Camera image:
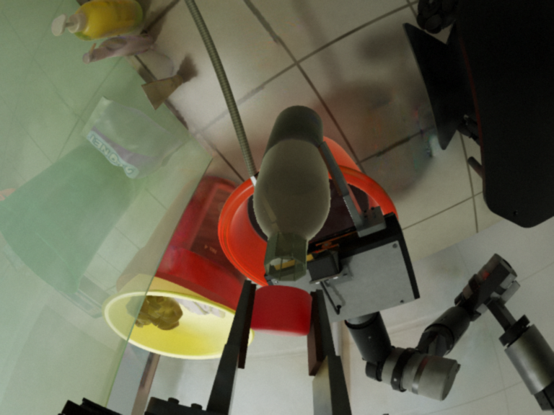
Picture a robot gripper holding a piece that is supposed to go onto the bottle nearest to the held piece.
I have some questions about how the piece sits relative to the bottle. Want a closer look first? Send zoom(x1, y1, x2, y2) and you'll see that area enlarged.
zoom(240, 240, 360, 360)
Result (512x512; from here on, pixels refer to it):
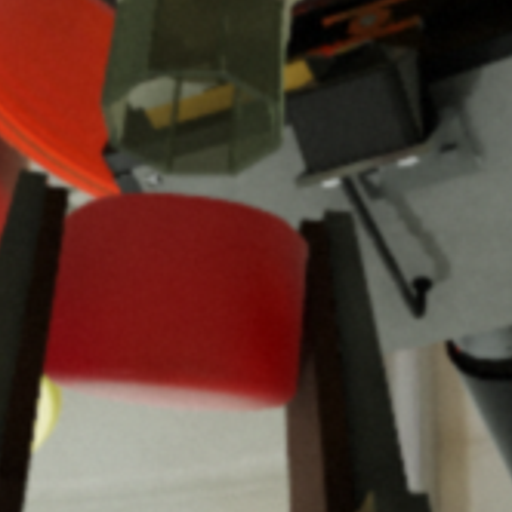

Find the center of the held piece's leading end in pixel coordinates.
[185, 224]

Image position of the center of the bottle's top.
[192, 126]

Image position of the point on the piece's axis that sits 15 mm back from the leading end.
[173, 337]

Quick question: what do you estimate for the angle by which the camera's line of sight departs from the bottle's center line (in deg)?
52.3

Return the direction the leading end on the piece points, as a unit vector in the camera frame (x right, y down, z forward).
[0.11, -0.83, 0.55]

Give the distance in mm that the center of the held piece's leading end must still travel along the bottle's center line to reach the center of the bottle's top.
15.7 mm

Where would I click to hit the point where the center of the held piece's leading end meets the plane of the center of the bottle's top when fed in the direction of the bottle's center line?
[194, 129]

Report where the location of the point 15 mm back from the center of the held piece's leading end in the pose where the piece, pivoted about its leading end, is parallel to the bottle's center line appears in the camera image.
[176, 326]

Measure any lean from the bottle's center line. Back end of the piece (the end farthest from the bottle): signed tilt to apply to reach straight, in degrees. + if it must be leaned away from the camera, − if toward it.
-17.5°

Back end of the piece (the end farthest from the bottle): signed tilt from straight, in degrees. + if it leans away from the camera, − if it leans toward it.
17.5°

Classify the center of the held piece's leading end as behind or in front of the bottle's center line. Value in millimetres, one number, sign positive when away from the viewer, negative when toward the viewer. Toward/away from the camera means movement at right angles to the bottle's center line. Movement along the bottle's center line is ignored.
+0.6

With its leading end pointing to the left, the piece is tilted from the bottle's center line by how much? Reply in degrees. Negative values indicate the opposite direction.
-1.1

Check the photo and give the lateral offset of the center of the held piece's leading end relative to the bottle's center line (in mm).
0.7
